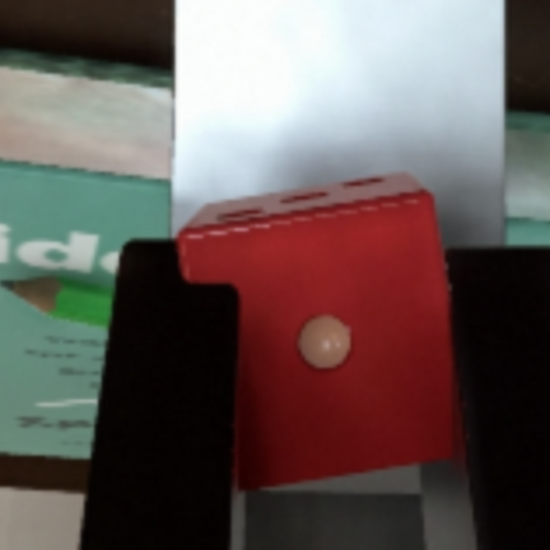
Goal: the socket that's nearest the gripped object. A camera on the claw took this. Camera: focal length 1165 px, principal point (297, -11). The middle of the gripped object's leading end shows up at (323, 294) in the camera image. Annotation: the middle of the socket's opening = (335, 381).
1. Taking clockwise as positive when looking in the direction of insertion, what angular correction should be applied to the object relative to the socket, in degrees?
10°

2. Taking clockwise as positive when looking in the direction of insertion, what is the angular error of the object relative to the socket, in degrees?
-10°

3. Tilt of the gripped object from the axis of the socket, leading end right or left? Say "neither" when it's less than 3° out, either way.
neither

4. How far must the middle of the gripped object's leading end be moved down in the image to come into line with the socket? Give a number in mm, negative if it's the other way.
8

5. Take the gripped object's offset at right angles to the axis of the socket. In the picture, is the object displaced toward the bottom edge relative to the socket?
No

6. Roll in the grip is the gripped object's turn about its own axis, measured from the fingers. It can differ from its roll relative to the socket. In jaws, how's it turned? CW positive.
-9°

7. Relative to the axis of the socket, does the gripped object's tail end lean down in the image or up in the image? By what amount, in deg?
0°

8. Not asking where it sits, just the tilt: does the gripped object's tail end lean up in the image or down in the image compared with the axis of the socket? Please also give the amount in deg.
0°

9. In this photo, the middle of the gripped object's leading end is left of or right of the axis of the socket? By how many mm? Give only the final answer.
left, 1 mm

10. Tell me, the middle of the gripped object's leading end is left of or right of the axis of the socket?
left
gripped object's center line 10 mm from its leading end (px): (324, 325)
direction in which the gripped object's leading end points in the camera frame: [0.01, 0.08, 1.00]

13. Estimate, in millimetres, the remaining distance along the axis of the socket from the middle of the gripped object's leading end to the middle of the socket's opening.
Unclear from nearly end-on: roughly 3 to 14 mm. A look from the side would settle it.
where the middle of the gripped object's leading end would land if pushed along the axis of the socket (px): (322, 276)
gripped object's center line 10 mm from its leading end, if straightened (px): (324, 324)
